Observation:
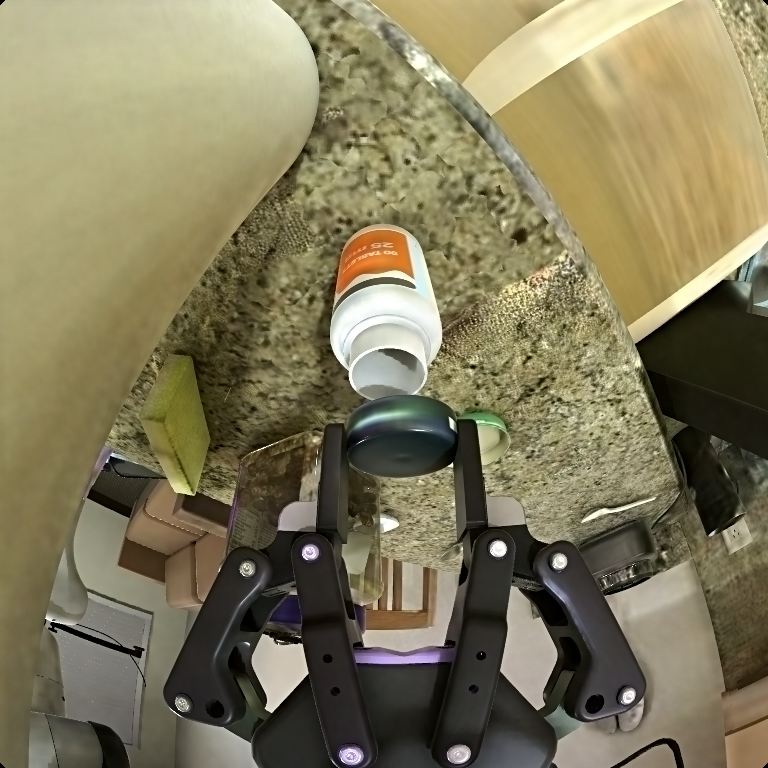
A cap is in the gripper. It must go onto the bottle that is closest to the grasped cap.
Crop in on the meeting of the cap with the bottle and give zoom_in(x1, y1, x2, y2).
zoom_in(270, 310, 450, 490)
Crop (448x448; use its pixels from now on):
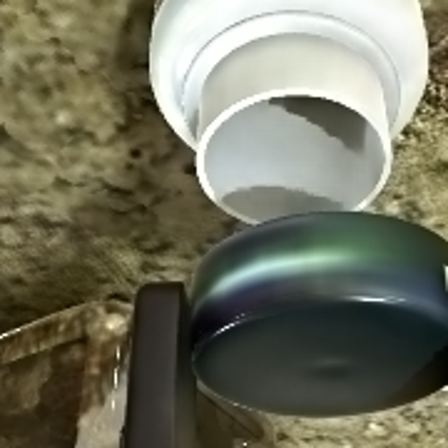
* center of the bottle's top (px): [294, 164]
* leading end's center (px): [328, 285]
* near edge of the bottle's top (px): [288, 88]
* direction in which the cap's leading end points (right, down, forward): [-0.02, -0.81, 0.59]
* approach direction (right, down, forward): [-0.03, -0.71, 0.70]
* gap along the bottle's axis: 22.4 mm

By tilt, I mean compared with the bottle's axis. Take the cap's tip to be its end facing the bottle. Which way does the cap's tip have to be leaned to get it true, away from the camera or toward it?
Away

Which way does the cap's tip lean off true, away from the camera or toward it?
Toward

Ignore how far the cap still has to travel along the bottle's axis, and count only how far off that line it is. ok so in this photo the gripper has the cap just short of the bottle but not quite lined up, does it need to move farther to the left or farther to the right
farther to the left

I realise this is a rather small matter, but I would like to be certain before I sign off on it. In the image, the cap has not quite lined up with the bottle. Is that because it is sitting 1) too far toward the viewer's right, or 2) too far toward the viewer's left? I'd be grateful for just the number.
1

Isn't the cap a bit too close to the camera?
No
